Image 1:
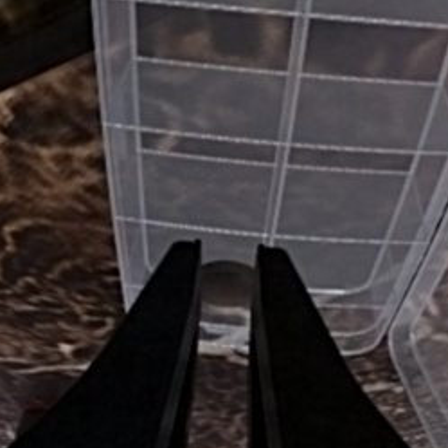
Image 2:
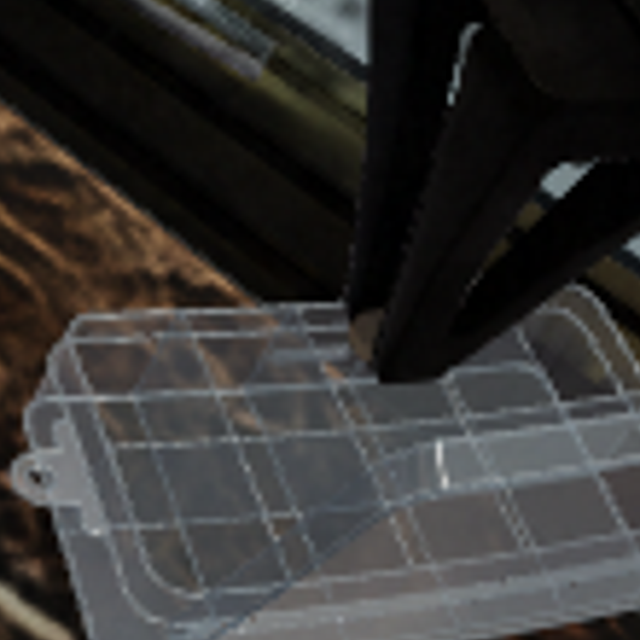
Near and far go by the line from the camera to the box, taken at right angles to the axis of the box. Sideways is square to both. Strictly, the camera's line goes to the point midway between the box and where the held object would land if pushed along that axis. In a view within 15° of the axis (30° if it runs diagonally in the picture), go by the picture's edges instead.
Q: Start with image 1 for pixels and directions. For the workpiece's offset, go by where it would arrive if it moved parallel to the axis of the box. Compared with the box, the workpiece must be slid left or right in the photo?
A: Left
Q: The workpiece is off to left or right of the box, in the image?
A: Right
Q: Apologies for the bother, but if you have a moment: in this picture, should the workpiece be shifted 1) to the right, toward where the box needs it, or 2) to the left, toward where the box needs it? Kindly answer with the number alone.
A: 2
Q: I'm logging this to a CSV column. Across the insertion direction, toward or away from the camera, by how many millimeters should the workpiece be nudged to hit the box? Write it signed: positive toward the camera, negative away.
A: 10.4
